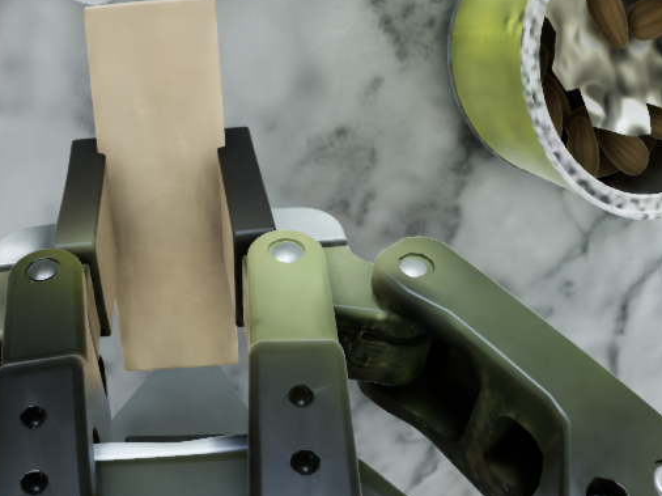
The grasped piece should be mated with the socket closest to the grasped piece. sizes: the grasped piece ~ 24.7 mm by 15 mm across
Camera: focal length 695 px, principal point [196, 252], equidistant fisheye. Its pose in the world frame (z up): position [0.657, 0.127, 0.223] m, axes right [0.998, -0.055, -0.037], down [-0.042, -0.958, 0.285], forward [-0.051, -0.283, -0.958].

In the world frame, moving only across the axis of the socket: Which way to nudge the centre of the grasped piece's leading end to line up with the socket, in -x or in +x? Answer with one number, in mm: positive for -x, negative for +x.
2.7
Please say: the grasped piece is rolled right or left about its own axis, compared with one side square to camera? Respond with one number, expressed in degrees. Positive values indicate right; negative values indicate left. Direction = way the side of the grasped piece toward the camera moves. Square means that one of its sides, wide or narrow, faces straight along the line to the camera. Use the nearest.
-3
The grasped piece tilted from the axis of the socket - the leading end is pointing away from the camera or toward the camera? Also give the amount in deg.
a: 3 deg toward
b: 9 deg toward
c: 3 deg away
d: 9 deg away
c
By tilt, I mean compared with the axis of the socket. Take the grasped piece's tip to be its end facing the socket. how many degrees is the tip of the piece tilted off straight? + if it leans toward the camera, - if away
-3°
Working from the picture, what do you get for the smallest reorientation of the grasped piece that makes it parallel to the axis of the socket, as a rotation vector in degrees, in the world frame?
[-3, 0, -1]
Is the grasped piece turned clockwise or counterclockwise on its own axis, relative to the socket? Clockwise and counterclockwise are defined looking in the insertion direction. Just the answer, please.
Counterclockwise
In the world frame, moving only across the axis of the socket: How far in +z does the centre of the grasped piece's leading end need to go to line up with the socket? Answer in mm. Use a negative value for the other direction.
-0.1
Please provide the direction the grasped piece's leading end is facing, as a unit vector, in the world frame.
[0.02, -1.00, -0.05]
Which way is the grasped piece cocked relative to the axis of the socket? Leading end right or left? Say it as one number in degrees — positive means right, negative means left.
1
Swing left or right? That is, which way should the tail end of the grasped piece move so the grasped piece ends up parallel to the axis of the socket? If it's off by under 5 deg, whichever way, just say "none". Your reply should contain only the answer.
none
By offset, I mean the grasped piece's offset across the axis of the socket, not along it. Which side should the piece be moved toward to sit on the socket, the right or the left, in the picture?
left
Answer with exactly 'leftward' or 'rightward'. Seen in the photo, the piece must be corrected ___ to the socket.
leftward
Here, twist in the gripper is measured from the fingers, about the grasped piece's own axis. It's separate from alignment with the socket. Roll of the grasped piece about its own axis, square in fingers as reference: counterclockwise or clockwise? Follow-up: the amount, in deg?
1 deg clockwise
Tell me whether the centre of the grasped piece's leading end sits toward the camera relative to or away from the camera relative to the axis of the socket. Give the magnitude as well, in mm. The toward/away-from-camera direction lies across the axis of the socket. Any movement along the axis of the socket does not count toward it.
0.3 mm toward
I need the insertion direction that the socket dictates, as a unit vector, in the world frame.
[0.00, -1.00, 0.00]
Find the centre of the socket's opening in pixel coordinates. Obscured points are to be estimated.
[177, 454]
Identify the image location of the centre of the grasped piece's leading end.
[181, 353]
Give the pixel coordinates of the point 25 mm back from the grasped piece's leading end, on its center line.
[171, 247]
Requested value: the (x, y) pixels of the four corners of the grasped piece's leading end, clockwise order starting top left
[129, 341], [234, 334], [239, 365], [124, 372]
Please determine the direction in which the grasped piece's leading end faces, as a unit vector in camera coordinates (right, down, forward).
[0.07, 0.94, 0.33]
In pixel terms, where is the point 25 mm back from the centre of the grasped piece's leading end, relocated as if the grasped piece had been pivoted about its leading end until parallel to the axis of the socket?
[174, 245]
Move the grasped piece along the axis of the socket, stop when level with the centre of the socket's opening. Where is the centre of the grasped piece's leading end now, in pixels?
[188, 454]
